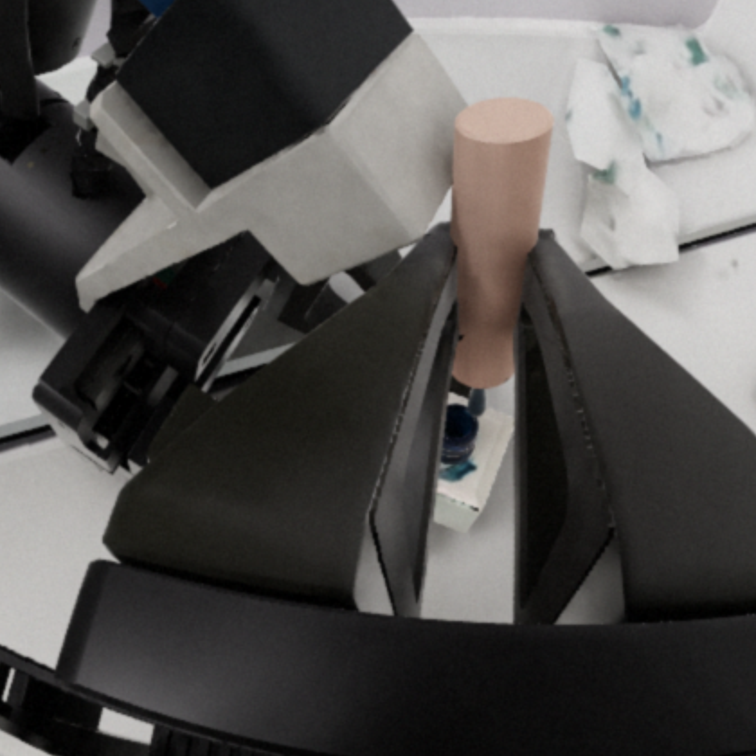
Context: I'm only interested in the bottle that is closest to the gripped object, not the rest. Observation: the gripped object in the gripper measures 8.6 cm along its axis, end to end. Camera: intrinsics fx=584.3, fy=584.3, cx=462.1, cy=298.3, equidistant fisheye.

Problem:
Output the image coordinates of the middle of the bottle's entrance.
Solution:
(456, 422)
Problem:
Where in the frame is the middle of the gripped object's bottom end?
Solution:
(476, 411)
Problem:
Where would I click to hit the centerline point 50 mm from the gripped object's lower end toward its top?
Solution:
(489, 282)
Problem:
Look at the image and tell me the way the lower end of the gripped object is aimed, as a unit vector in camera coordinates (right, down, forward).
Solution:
[-0.03, 0.62, 0.79]
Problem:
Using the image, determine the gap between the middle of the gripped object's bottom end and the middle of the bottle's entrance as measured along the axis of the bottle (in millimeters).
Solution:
2 mm
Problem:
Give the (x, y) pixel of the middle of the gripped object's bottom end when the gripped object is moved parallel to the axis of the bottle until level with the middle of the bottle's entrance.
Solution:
(475, 414)
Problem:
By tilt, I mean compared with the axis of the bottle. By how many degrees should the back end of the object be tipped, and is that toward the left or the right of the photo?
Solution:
8°, toward the right.
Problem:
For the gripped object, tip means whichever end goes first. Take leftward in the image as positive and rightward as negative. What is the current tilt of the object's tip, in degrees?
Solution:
-8°
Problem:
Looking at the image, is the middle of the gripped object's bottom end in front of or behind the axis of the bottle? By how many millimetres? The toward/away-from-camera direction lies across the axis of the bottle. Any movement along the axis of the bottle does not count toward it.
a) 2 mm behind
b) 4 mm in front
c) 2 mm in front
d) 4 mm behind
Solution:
d
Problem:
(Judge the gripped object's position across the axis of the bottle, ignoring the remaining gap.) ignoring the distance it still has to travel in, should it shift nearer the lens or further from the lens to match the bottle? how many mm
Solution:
nearer the lens, 4 mm
